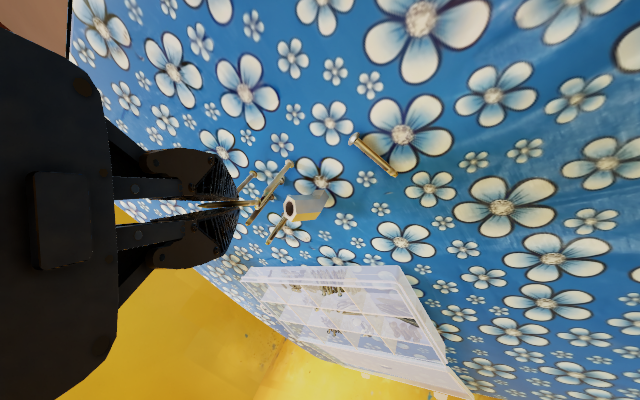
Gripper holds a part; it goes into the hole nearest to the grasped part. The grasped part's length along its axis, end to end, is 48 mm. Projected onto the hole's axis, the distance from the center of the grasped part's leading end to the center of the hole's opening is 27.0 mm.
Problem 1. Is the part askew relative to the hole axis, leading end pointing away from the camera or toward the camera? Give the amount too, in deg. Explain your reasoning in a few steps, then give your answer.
If it were straight, the part would be seen about 65° from end-on
It's seen about 69° from end-on
Its tail end leans 69 - 65 = 4° away from the camera, so its leading end points toward the camera
Answer: 4 deg toward
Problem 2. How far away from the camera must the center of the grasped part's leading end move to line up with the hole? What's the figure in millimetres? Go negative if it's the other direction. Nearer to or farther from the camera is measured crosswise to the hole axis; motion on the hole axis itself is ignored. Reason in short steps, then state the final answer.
Leading end at (260, 202), hole at (289, 208)
Gap along the axis ≈ 27.0 mm
Pushed straight in, it lands at (288, 200)
Its miss has a component of 0.9 px away from the camera
Scale that way ≈ 0.58 px/mm
Offset = 0.9 / 0.58 = 1.6 mm
Answer: -1.6
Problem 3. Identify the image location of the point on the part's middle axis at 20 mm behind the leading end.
(236, 203)
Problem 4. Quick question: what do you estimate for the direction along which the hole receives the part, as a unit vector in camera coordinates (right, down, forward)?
[0.79, -0.04, 0.62]
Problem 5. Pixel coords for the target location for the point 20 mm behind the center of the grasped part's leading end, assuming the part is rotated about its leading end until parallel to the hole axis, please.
(236, 203)
